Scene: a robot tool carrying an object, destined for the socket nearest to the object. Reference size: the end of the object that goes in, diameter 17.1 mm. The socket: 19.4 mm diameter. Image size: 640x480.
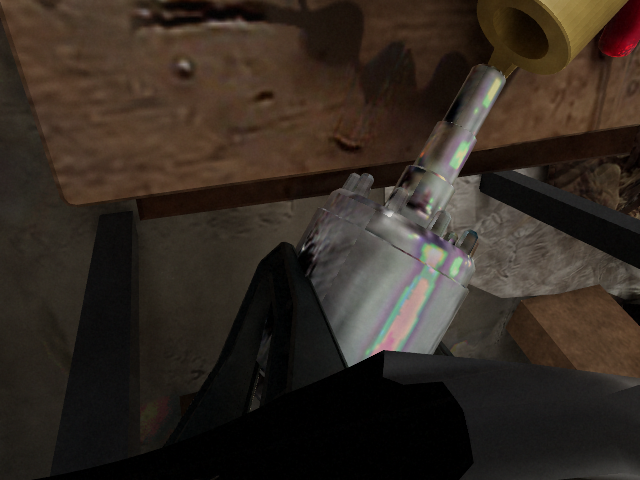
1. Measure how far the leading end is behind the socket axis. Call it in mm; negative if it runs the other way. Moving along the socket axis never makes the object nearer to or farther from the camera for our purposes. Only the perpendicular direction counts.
+8.6
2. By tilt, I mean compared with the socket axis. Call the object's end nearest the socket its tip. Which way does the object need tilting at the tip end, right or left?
Right
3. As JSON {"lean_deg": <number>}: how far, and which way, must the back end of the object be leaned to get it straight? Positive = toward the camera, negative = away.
{"lean_deg": -2}
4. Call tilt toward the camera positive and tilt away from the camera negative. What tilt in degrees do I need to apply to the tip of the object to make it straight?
+2°
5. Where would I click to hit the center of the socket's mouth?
x=519, y=34
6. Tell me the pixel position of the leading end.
x=490, y=73
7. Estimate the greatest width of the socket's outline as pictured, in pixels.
66 px
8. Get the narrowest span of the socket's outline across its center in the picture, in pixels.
38 px
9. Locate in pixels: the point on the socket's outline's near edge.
x=533, y=19
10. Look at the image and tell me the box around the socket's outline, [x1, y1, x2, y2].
[493, 6, 548, 59]
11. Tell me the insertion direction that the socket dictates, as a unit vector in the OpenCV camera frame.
[0.68, -0.73, -0.08]
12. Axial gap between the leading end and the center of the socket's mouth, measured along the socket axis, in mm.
10.0 mm
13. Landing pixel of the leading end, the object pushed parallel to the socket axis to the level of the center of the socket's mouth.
x=512, y=48
